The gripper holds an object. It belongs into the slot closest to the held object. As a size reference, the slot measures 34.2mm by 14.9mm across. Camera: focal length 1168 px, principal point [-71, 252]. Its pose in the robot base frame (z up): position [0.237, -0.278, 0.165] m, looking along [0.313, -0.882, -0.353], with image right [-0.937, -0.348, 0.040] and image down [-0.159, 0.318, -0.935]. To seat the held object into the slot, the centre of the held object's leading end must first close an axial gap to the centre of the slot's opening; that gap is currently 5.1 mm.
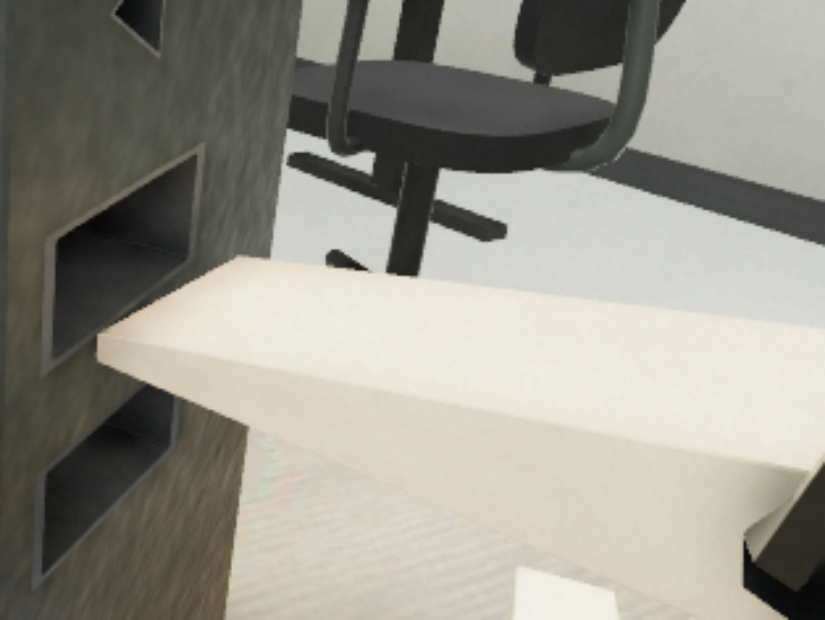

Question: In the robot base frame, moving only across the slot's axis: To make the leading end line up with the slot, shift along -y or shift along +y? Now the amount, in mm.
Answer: +y, 1 mm
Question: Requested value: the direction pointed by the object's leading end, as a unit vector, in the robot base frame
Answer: [0.90, -0.43, -0.10]
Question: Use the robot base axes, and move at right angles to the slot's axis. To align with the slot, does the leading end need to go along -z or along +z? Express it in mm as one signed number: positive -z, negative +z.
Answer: -6
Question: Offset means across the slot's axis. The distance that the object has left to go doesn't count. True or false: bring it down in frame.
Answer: False
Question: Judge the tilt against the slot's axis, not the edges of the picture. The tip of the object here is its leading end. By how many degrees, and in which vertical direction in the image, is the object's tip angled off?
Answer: 2° down
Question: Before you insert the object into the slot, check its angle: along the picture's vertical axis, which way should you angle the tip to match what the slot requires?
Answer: Up
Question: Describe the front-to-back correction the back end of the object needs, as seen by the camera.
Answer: Leaning away from the camera
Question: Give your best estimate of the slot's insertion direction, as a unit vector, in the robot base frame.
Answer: [0.96, -0.28, 0.00]
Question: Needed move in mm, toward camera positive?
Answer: 3 mm
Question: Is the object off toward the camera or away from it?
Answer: away
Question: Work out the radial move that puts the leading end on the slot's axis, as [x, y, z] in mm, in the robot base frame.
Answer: [0.3, 1.2, 5.9]
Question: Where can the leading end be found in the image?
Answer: [168, 304]
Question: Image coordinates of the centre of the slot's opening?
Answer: [129, 250]
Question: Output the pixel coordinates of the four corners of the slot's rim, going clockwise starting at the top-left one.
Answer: [56, 238], [197, 151], [187, 259], [50, 363]
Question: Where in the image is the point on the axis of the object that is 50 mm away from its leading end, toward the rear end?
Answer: [644, 425]
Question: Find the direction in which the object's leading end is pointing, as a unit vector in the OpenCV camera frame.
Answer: [-0.69, -0.18, 0.70]
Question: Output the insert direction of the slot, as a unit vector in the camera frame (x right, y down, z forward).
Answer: [-0.80, -0.24, 0.55]
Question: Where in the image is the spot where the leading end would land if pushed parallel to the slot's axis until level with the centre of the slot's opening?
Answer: [129, 293]
